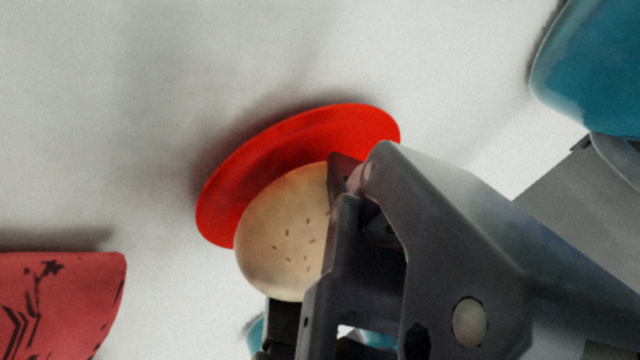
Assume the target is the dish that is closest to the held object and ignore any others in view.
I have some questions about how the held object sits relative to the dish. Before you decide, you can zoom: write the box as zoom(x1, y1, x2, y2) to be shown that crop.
zoom(120, 10, 470, 360)
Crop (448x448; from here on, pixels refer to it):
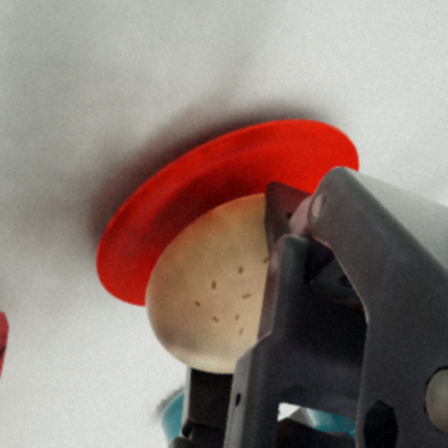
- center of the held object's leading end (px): (245, 274)
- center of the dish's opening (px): (235, 231)
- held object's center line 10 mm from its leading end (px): (256, 294)
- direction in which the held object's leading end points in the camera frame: [-0.37, -0.57, 0.73]
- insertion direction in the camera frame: [-0.45, -0.75, 0.48]
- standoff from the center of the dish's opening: 1.64 cm
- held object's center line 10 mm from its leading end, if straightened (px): (258, 298)
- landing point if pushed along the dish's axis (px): (225, 236)
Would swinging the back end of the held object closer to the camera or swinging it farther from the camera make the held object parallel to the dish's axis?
farther
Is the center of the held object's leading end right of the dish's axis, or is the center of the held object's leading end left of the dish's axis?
left
